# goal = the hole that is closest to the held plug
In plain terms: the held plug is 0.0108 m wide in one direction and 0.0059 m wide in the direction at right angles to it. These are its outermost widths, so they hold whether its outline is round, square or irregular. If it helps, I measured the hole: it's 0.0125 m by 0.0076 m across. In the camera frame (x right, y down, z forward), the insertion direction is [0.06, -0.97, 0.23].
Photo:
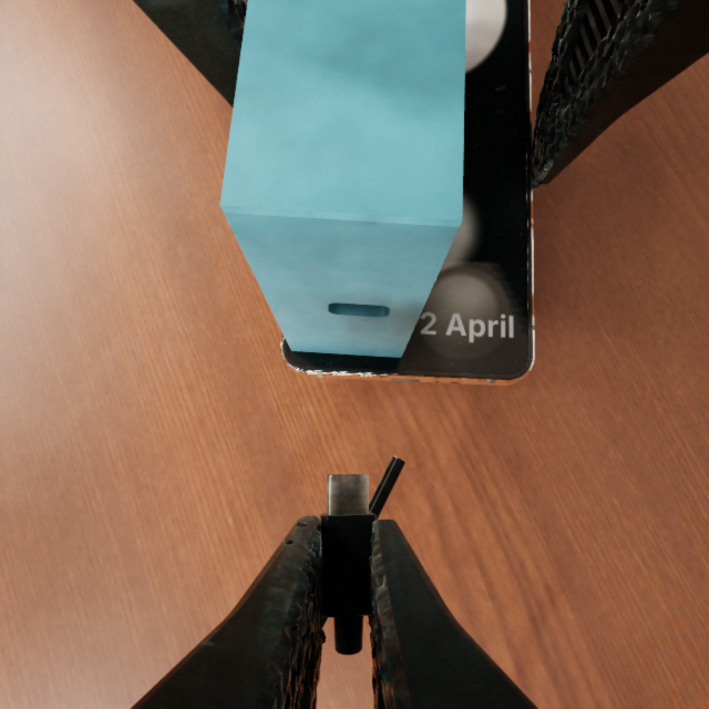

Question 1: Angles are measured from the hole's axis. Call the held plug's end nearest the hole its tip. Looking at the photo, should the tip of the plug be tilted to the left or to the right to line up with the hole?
To the right.
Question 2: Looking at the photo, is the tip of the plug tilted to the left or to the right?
To the left.
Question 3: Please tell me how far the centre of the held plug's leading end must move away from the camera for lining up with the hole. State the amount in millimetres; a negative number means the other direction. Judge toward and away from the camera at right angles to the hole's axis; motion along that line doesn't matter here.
-4.4
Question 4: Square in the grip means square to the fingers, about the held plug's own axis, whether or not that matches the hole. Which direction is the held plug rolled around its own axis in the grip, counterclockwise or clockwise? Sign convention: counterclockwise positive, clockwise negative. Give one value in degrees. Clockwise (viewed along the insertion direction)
-10
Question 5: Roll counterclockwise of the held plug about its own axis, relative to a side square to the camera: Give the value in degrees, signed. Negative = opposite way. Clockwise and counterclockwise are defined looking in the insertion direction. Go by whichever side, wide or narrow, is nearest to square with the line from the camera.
-8
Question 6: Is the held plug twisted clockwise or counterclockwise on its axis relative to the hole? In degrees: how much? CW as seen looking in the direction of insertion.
9° clockwise
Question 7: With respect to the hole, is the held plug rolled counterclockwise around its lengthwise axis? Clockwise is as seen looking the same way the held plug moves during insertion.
No
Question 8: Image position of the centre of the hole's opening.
[358, 310]
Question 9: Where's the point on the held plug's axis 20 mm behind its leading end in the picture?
[348, 583]
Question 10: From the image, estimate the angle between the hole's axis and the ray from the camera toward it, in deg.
72
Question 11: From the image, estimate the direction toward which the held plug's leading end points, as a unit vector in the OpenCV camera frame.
[-0.01, -0.98, 0.21]
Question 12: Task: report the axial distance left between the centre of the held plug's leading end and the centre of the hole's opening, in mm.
32.4
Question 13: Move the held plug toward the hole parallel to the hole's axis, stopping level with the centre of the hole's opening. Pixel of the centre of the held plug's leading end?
[357, 316]
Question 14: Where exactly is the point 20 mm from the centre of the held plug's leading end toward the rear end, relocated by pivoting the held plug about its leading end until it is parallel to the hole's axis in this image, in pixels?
[340, 583]
